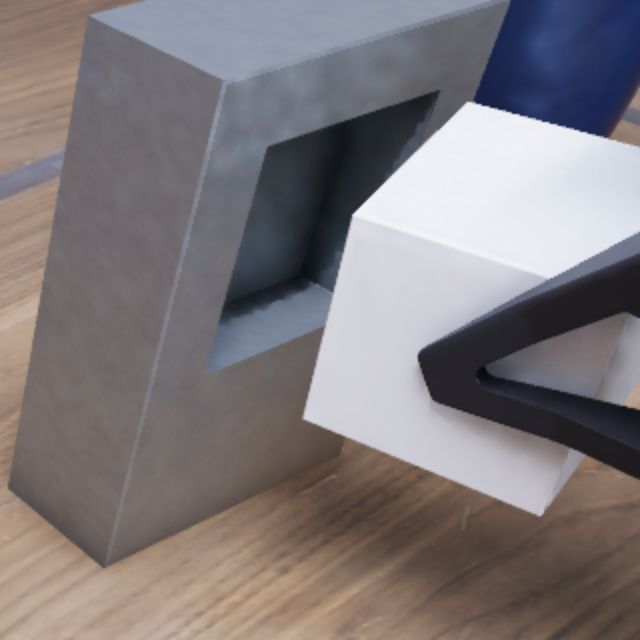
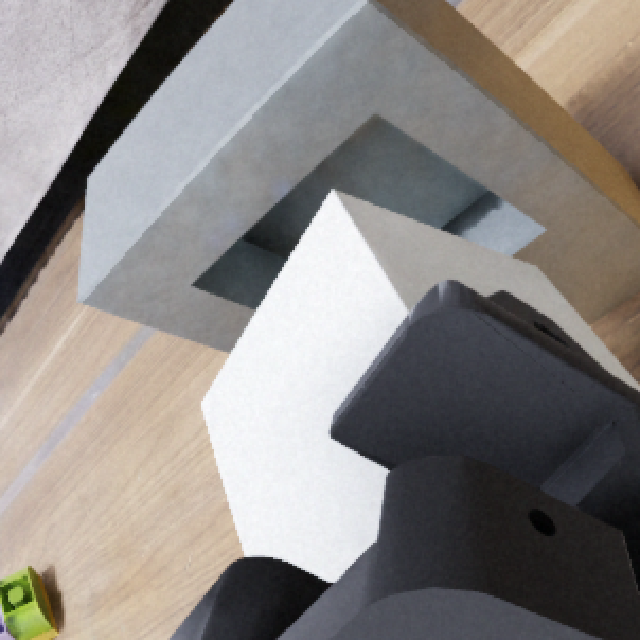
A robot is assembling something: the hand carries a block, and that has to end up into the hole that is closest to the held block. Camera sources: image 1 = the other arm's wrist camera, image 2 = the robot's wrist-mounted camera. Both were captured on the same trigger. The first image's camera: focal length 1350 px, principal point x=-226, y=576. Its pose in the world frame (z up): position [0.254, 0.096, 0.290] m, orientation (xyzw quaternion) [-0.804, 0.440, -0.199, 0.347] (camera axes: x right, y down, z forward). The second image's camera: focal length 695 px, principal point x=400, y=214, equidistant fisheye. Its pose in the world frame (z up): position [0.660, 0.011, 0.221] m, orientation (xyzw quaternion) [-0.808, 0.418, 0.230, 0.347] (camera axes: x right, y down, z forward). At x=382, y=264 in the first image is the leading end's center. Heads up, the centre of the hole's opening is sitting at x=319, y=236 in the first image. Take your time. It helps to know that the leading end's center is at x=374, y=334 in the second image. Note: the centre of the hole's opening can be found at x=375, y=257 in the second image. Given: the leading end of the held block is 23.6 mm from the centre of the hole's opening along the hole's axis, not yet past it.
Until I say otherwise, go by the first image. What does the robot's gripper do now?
Tilt the block's tail end 9° down in the image and 12° towards the camera, pivoting on its leading end. Turn it 8° clockwise, as seen from its tail end. Move the block 5.1 mm away from the camera. Then guide it straight in.
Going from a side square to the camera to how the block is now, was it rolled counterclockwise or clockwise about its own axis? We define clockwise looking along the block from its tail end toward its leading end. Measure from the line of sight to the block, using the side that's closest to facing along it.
Counterclockwise
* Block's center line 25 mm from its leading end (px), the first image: x=475, y=295
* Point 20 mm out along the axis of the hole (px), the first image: x=376, y=267
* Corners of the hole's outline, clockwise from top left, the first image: x=267, y=146, x=441, y=89, x=361, y=310, x=203, y=376
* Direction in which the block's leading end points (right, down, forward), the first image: [-0.74, -0.44, 0.51]
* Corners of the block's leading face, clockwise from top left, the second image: x=332, y=187, x=537, y=265, x=404, y=432, x=200, y=403
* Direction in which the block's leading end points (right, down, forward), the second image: [-0.39, -0.54, 0.75]
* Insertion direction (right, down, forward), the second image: [-0.24, -0.73, 0.65]
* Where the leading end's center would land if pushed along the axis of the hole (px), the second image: x=355, y=260
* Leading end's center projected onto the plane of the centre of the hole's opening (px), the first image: x=314, y=227
